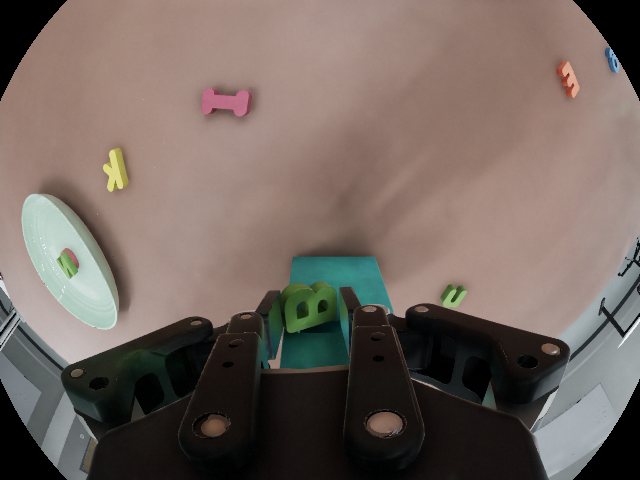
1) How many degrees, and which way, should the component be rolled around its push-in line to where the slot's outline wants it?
28° clockwise.

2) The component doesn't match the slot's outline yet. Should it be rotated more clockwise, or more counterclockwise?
It should be rotated more clockwise.

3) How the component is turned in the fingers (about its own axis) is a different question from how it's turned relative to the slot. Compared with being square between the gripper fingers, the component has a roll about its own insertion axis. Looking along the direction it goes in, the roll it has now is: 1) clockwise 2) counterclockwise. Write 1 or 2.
2

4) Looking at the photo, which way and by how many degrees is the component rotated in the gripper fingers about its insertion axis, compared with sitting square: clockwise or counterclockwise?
counterclockwise, 27°

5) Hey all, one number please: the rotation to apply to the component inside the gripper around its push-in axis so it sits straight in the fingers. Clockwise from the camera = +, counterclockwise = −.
27°

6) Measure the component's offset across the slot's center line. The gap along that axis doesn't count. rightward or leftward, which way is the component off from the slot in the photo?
leftward

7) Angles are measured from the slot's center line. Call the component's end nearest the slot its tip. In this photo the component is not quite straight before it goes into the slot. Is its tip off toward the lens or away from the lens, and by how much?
Toward the lens, 15°

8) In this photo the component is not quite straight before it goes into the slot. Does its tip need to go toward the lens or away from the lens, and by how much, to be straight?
Away from the lens, 15°

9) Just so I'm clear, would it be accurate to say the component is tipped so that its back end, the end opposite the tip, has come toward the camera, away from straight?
No
